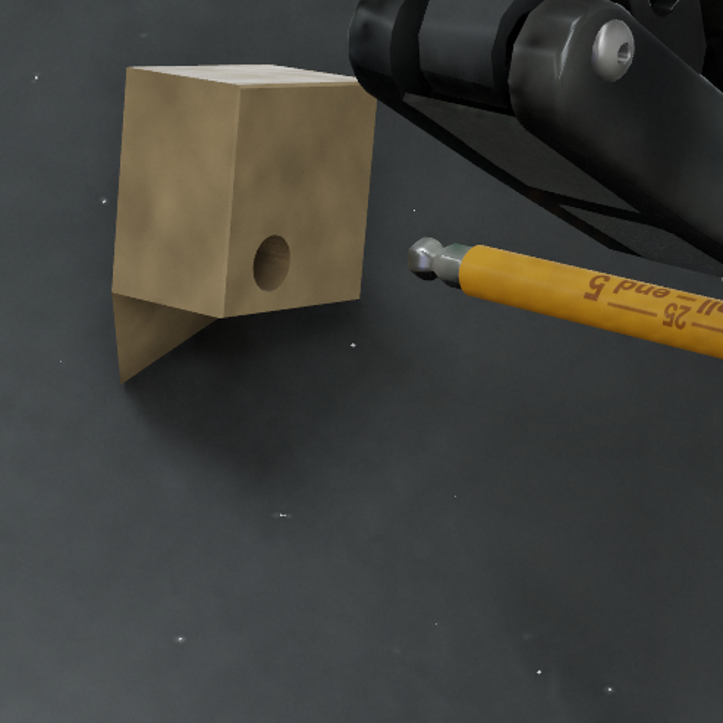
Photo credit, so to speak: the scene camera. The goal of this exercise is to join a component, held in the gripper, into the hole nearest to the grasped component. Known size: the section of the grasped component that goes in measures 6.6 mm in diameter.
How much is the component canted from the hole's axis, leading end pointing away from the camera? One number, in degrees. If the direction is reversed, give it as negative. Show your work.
Leading end at (416, 256)
50 mm back along its center line: (687, 321)
If it were straight, that would be at (704, 315)
The difference has a component of 14.2 px nearer to the camera
At about 3.55 px/mm, that's 14.2 / 3.55 = 4.0 mm
Its tail end leans asin(4.0 / 50) = 5° that way, so its leading end points further from the camera
Final answer: 5
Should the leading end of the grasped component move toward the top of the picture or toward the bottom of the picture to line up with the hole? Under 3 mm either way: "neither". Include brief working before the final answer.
Leading end at (416, 256), hole at (271, 263)
Gap along the axis ≈ 31.1 mm
Pushed straight in, it lands at (261, 224)
Its miss has a component of 35.7 px toward the top of the picture
Scale that way ≈ 6.25 px/mm
Offset = 35.7 / 6.25 = 5.7 mm
Final answer: down
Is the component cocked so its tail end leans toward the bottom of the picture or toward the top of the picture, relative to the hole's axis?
down
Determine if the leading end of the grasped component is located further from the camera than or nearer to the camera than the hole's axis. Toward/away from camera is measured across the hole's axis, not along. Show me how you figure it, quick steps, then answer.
Leading end at (416, 256), hole at (271, 263)
Gap along the axis ≈ 31.1 mm
Pushed straight in, it lands at (261, 224)
Its miss has a component of 18.2 px nearer to the camera
Scale that way ≈ 3.94 px/mm
Offset = 18.2 / 3.94 = 4.6 mm
Final answer: nearer
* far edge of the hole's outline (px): (289, 266)
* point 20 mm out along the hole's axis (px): (369, 284)
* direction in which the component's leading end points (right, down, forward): [-0.71, -0.21, 0.68]
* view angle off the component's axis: 50 deg
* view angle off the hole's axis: 51 deg
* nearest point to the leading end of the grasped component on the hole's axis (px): (426, 296)
